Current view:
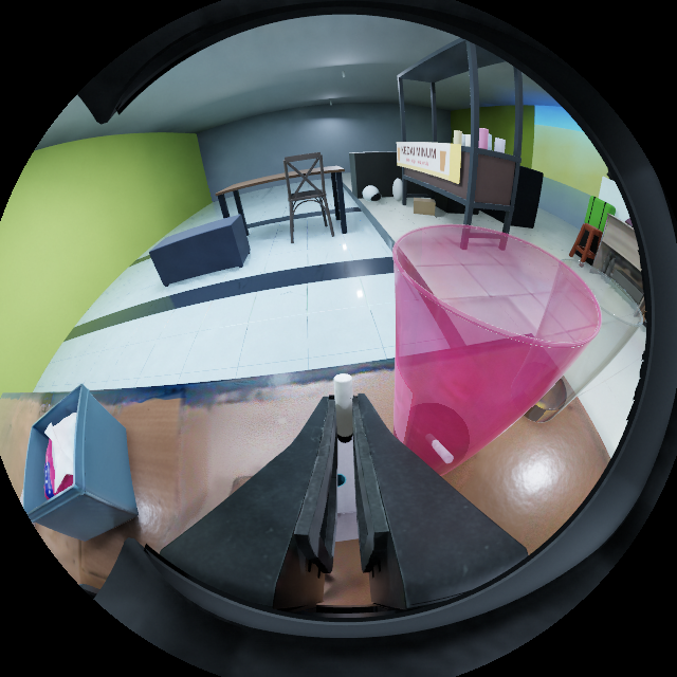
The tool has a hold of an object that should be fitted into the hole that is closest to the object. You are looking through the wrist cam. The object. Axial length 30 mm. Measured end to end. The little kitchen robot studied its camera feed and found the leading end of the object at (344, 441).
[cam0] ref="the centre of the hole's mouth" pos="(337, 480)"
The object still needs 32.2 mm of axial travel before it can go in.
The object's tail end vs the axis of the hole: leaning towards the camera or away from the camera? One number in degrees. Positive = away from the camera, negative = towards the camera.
-1
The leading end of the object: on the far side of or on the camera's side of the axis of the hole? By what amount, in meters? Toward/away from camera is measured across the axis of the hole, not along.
camera's side, 0.0063 m
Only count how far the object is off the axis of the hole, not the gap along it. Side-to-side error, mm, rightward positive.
4.2 mm
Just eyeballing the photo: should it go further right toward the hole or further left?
It should go further left.
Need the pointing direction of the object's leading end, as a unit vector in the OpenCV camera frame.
[0.04, 0.95, 0.30]
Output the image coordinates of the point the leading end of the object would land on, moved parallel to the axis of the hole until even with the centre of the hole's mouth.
(346, 489)
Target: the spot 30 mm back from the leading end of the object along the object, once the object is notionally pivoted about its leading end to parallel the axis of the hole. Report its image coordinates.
(343, 376)
